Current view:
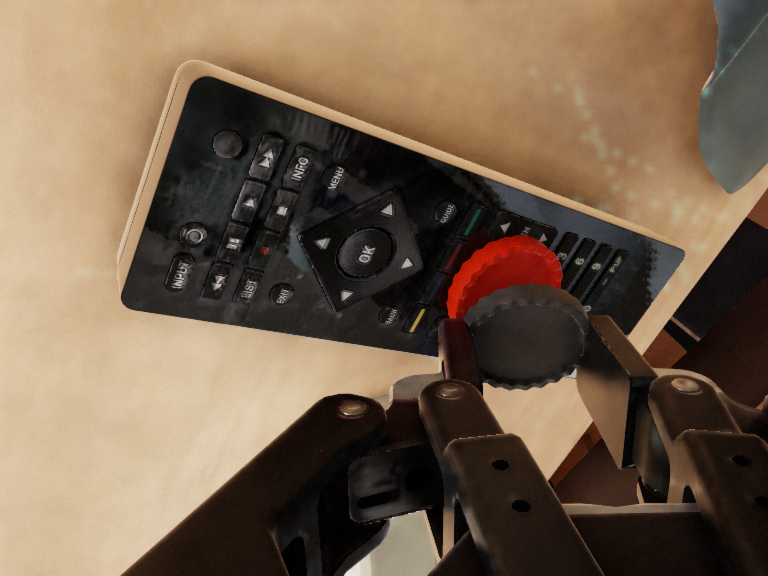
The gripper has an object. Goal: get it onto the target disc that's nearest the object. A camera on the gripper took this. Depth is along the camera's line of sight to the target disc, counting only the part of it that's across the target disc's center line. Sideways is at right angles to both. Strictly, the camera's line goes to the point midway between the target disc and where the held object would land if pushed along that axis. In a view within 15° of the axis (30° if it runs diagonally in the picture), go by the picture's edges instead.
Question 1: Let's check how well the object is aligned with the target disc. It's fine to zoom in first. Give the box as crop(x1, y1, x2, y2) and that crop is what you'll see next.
crop(380, 160, 620, 400)
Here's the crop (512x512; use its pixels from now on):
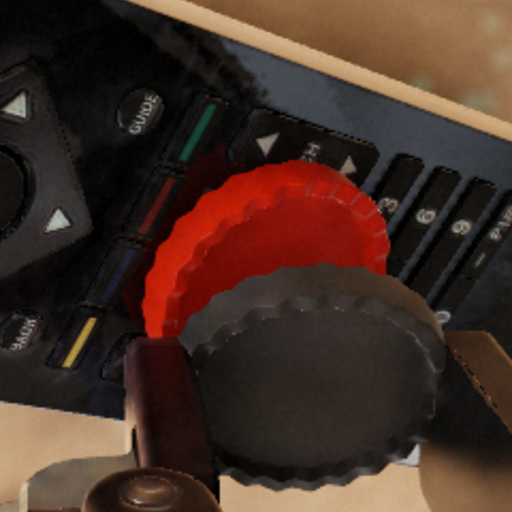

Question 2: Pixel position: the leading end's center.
(303, 363)

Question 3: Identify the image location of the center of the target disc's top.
(279, 295)

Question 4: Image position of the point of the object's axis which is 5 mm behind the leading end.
(309, 393)

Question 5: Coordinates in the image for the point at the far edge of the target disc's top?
(334, 356)

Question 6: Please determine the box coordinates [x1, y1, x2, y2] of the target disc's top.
[163, 183, 391, 398]

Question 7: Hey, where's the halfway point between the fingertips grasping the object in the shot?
(301, 405)

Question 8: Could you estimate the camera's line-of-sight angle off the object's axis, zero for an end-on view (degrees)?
46 degrees

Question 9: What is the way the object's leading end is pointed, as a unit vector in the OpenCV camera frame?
[0.01, -0.65, 0.76]

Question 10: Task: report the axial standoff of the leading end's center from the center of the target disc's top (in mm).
11.5 mm

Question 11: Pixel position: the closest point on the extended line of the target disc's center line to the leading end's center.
(328, 348)

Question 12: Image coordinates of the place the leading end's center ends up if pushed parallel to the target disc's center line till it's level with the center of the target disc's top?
(254, 309)

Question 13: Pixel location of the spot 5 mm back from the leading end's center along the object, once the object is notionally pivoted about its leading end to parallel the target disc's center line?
(325, 388)
